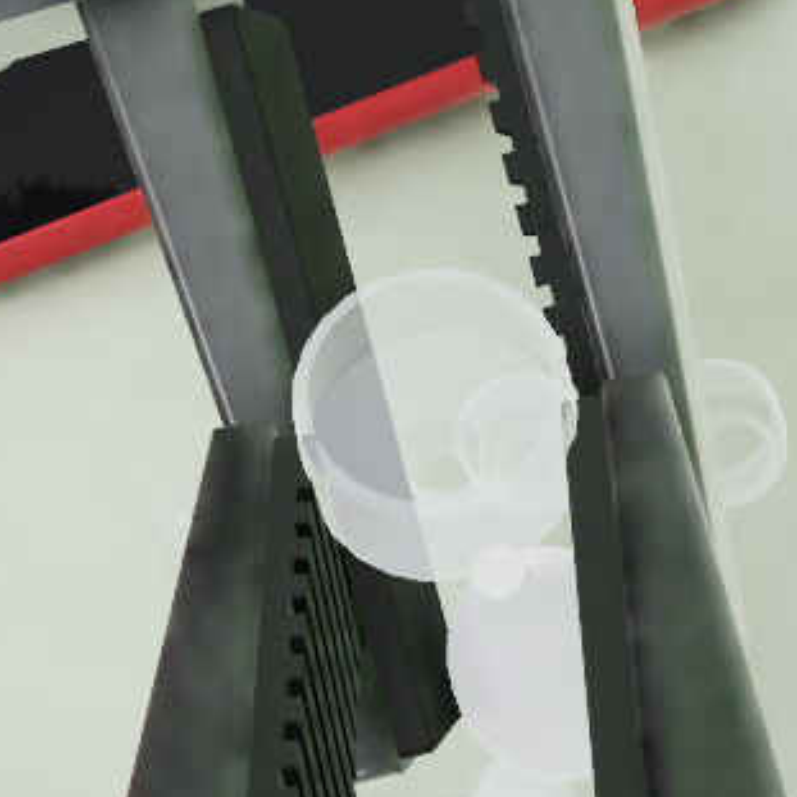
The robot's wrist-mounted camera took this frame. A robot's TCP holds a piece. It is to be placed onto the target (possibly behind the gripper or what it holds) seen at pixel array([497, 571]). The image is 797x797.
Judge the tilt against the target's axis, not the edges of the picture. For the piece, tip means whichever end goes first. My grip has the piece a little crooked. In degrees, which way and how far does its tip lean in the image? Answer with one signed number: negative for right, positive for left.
10°
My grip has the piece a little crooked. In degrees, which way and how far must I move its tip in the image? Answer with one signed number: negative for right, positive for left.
-10°
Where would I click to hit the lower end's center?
(450, 487)
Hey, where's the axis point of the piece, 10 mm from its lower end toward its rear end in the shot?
(438, 431)
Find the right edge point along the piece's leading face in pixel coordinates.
(486, 486)
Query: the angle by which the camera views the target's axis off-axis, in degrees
26
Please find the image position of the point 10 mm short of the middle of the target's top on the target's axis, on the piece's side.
(466, 524)
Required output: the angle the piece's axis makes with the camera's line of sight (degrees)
24
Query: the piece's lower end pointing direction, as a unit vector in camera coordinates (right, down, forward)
[0.08, 0.39, 0.91]
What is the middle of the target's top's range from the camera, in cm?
20.7 cm
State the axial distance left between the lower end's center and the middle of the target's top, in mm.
17
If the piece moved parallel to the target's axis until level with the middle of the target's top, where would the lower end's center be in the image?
(506, 572)
